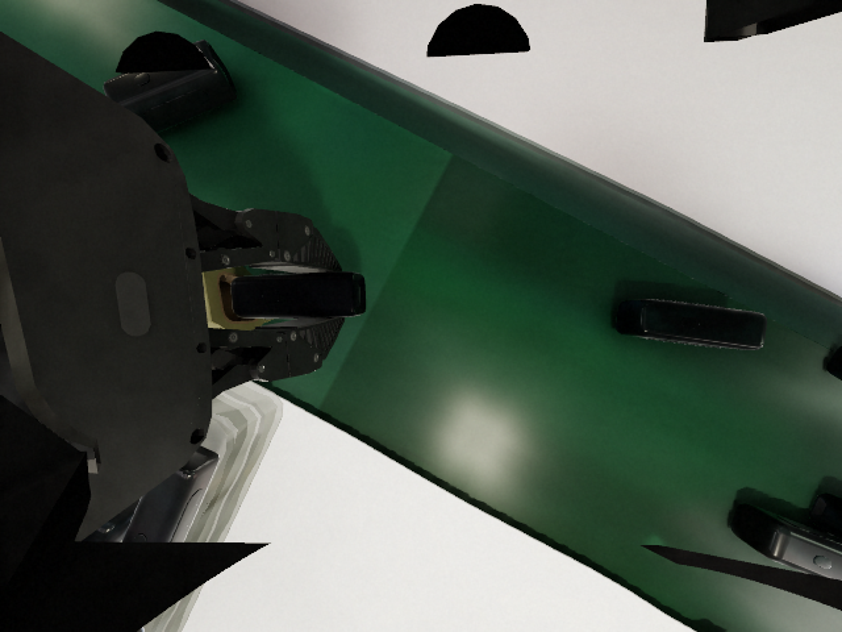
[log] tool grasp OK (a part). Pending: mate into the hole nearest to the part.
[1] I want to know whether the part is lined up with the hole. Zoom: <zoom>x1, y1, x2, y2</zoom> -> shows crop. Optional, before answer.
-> <zoom>140, 180, 390, 430</zoom>
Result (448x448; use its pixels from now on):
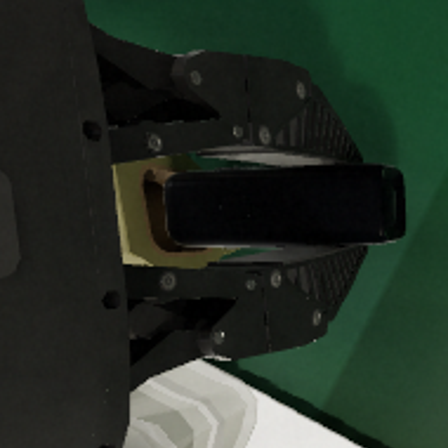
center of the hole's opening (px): [179, 211]
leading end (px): [190, 209]
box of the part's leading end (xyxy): [158, 175, 218, 244]
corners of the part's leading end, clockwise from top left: [158, 175], [213, 179], [218, 238], [164, 244]
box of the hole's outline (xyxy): [139, 165, 213, 253]
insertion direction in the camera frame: [-0.99, 0.17, 0.02]
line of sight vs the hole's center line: 55°
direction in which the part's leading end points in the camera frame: [-0.98, 0.01, 0.18]
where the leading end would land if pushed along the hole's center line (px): [179, 211]
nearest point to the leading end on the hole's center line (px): [190, 209]

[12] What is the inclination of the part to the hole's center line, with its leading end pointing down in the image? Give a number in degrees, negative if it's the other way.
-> -7

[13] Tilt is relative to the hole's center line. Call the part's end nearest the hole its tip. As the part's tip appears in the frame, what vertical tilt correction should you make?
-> Tip tilted down

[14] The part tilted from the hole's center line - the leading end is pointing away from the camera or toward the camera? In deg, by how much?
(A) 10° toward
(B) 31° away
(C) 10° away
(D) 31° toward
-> C

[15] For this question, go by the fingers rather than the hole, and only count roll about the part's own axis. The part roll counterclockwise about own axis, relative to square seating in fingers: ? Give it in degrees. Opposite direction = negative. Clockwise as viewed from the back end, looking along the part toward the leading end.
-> -1

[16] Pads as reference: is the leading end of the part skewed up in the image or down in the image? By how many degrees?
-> 0°

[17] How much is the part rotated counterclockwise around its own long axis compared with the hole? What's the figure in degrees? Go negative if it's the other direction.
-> +3
